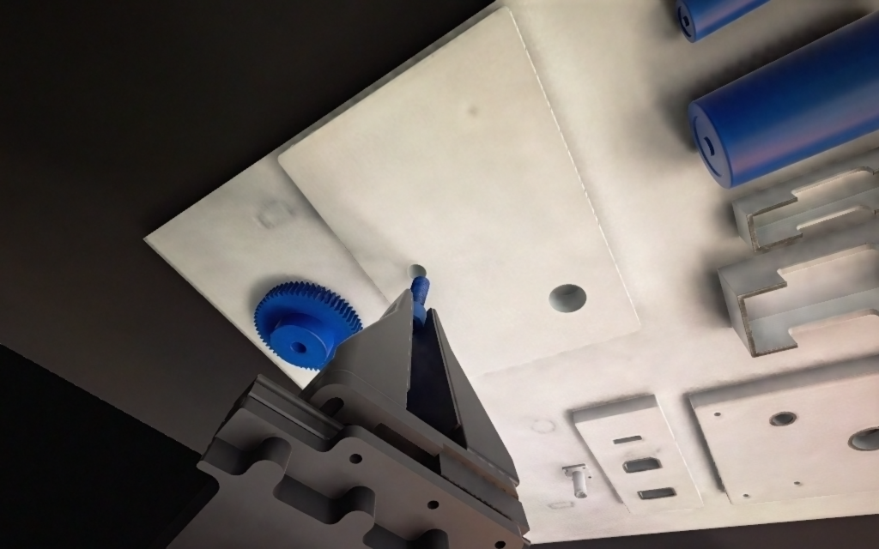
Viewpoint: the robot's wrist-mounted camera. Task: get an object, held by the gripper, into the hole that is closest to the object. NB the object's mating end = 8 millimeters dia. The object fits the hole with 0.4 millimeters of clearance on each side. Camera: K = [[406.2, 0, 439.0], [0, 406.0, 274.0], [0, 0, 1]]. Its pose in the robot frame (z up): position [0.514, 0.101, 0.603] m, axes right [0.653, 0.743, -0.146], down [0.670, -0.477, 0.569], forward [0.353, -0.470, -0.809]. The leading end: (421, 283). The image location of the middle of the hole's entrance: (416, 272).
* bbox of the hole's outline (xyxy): [407, 264, 426, 280]
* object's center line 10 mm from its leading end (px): (417, 296)
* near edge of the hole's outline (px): (419, 265)
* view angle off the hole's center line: 37°
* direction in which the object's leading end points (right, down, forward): [0.16, -0.59, 0.79]
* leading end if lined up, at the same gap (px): (413, 281)
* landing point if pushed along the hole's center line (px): (424, 273)
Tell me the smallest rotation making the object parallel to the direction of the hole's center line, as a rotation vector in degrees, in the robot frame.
[-1, -1, 0]
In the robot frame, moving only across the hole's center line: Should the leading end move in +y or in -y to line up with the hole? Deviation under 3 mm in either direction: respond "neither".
neither
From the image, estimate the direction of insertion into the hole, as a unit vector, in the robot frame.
[0.00, 0.00, -1.00]
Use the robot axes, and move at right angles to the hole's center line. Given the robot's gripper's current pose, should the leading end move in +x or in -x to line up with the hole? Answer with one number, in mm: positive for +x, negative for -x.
-3
